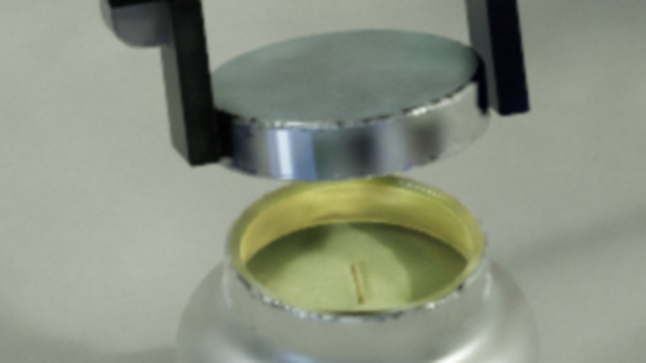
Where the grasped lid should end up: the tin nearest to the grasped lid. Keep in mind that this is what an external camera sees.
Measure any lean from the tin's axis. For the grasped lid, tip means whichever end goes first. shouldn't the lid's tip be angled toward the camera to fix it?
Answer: no

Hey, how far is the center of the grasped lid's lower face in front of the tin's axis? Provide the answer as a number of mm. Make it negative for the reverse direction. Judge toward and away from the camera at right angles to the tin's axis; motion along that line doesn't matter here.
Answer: -9.2

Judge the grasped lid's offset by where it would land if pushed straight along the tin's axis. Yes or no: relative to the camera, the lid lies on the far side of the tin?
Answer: Yes

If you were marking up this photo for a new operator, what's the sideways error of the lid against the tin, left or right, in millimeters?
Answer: Left, 1.7 mm

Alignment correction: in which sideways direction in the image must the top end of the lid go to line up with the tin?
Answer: Right

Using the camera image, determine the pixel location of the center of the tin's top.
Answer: (356, 242)

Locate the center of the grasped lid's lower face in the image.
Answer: (346, 132)

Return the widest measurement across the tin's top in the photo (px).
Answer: 266

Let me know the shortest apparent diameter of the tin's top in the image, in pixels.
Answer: 150

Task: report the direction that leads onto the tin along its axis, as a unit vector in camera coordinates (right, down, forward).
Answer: [0.04, 0.82, 0.57]

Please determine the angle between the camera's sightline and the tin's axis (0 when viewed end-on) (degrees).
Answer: 55.7

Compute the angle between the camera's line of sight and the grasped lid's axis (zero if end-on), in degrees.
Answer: 70.5

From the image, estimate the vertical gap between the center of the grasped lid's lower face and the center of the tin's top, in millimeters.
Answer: 23.3

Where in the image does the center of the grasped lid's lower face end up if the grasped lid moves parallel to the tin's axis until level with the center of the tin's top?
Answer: (348, 219)

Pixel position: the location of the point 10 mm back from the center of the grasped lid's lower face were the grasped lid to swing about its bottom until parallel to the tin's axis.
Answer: (346, 93)

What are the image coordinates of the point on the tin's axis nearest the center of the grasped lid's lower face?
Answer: (355, 154)
